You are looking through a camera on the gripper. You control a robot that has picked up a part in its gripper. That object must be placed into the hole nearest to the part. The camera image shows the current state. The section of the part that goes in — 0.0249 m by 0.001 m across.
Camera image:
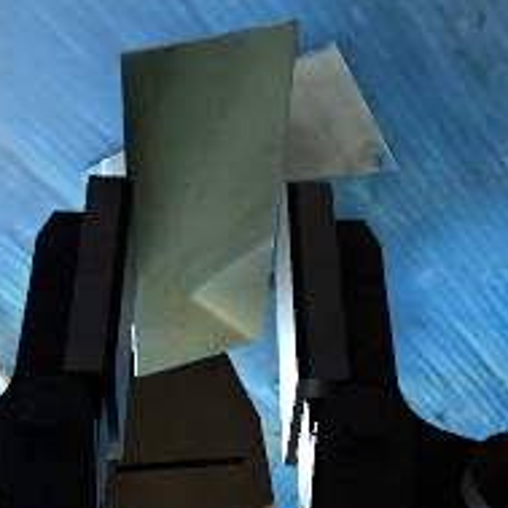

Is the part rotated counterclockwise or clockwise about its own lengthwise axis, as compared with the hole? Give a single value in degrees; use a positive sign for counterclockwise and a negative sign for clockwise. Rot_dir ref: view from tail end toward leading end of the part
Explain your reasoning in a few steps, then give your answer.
Across its leading end, its midline runs from (137, 376) to (259, 342)
Matched to the hole, that would run from (134, 363) to (263, 354)
So it's rolled about 14° counterclockwise
=> 14

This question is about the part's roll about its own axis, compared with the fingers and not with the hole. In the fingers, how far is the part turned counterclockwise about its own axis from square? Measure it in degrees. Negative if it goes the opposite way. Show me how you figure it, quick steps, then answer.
Across its leading end, its midline runs from (137, 376) to (259, 342)
Square in the fingers, that would run from (134, 357) to (264, 361)
So it's rolled about 21° counterclockwise
=> 21

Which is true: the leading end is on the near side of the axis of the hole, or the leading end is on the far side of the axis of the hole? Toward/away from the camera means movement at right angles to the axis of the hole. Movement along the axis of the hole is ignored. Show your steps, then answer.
Leading end at (199, 359), hole at (180, 464)
Gap along the axis ≈ 31.5 mm
Pushed straight in, it lands at (194, 454)
Its miss has a component of 10.4 px to the far side
Scale that way ≈ 4.23 px/mm
Offset = 10.4 / 4.23 = 2.5 mm
=> Far side
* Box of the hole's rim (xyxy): [116, 456, 244, 472]
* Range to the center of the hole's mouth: 22.5 cm
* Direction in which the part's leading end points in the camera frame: [-0.01, 0.66, 0.75]
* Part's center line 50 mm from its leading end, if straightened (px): (209, 150)
